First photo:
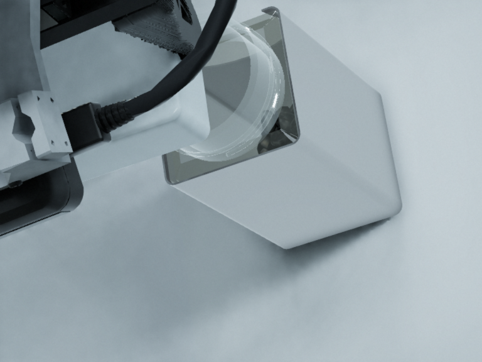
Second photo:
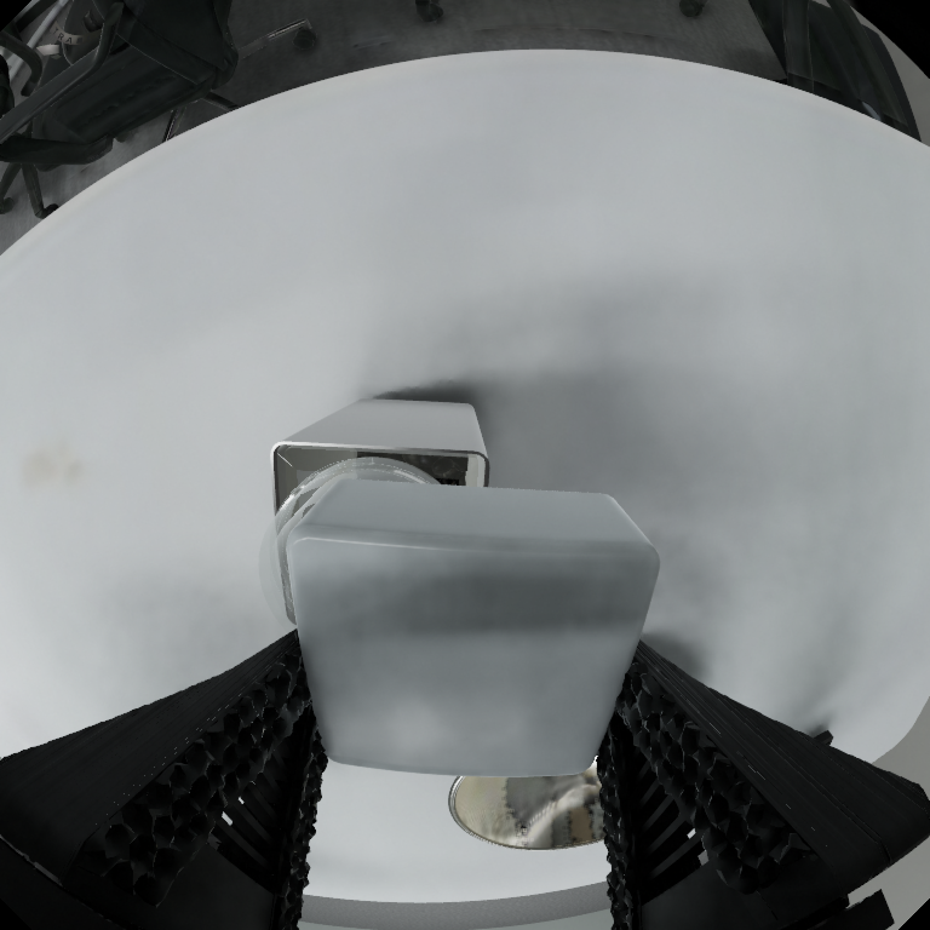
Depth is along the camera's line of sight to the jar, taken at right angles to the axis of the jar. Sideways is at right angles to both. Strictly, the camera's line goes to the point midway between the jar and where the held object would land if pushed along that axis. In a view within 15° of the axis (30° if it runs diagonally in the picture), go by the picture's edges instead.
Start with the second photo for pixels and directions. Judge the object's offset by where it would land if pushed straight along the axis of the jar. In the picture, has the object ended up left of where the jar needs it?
No

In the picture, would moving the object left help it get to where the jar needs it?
Yes
